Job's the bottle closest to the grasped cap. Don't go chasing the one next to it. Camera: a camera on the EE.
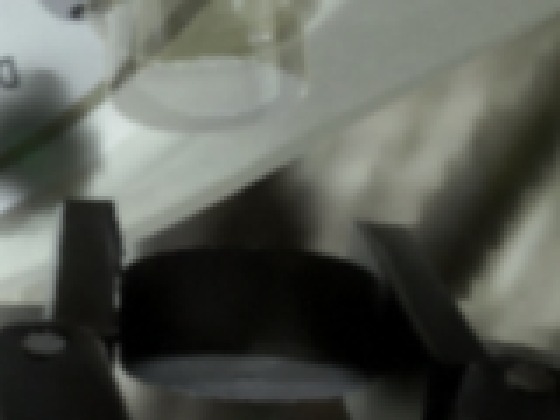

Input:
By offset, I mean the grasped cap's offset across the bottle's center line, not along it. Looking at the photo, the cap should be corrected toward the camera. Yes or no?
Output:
Yes
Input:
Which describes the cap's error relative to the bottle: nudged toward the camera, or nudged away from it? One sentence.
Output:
It's nudged away from the camera.
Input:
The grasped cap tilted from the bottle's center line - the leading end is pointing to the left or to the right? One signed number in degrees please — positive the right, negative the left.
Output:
4
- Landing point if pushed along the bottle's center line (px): (237, 112)
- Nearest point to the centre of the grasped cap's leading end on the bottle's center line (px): (215, 270)
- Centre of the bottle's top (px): (207, 98)
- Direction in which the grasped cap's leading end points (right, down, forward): [0.08, -0.93, 0.36]
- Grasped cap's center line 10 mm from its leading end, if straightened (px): (253, 364)
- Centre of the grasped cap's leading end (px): (248, 280)
